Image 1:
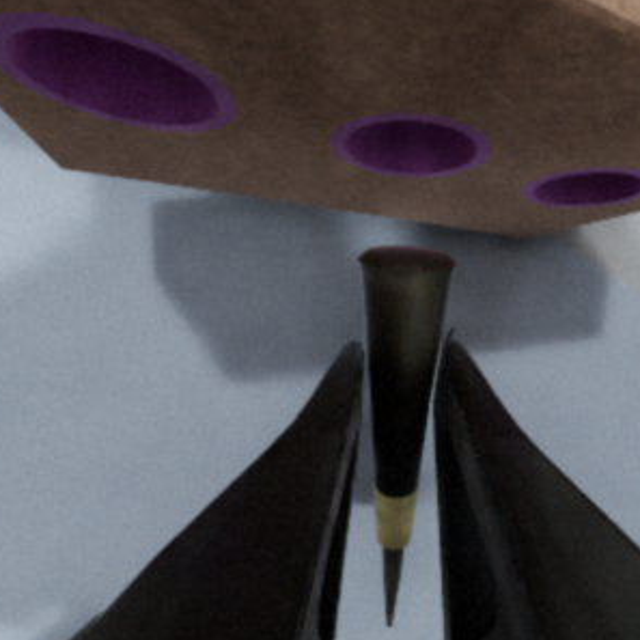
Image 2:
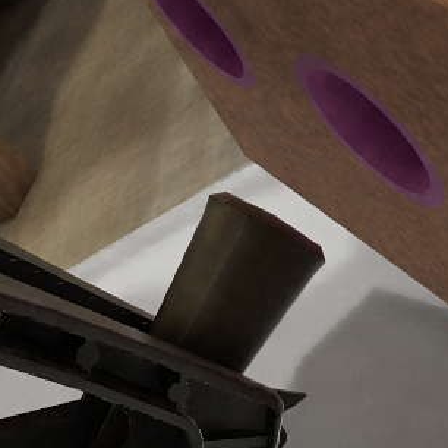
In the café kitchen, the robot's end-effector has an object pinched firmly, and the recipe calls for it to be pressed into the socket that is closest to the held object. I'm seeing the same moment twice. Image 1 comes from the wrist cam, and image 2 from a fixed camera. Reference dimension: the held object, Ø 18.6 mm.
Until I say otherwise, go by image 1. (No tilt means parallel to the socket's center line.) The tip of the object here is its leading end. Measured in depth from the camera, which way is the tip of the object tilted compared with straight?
Toward the camera
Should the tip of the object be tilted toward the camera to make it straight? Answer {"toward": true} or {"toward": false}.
{"toward": false}
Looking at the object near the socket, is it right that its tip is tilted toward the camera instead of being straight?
Yes
